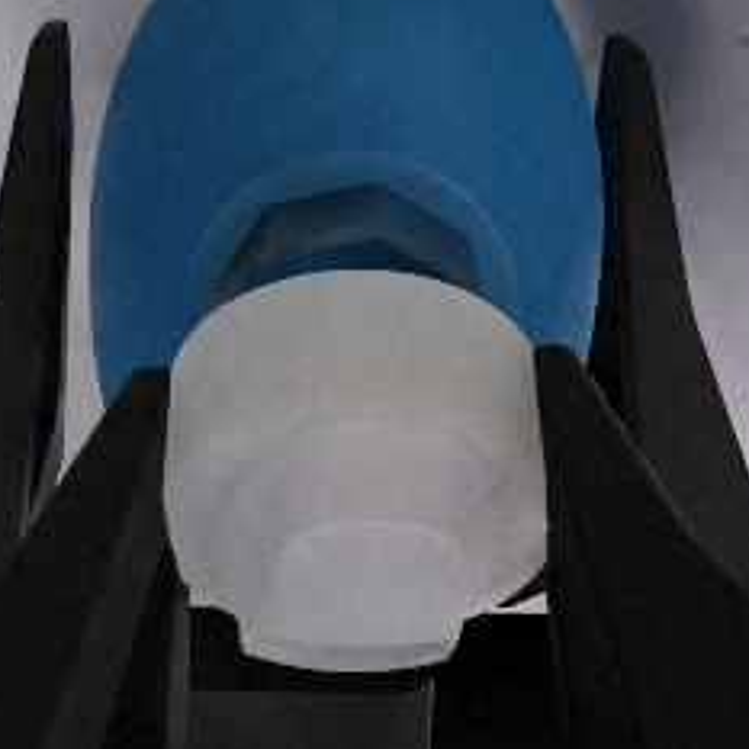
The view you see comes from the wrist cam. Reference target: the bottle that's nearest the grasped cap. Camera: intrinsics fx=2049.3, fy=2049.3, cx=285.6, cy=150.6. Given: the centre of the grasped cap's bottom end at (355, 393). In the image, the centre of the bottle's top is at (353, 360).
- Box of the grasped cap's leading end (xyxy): [169, 269, 540, 501]
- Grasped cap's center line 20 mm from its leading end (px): (360, 596)
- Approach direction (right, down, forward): [0.00, -0.32, 0.95]
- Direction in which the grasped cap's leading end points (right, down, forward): [0.01, -0.71, 0.70]
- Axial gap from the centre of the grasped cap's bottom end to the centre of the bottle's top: 8 mm
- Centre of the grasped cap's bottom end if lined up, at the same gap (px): (356, 397)
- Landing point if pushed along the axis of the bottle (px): (352, 356)

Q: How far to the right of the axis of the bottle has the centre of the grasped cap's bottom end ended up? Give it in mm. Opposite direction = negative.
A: 0

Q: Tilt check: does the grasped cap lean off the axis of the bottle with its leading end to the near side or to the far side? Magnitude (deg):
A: Near side, 27 deg

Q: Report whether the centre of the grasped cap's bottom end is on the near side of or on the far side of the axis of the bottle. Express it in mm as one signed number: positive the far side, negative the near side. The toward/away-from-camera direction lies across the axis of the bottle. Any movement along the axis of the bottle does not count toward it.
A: 0

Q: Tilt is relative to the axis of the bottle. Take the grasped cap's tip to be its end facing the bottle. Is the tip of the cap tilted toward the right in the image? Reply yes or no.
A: yes

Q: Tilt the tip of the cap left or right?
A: Left
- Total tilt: 27 deg
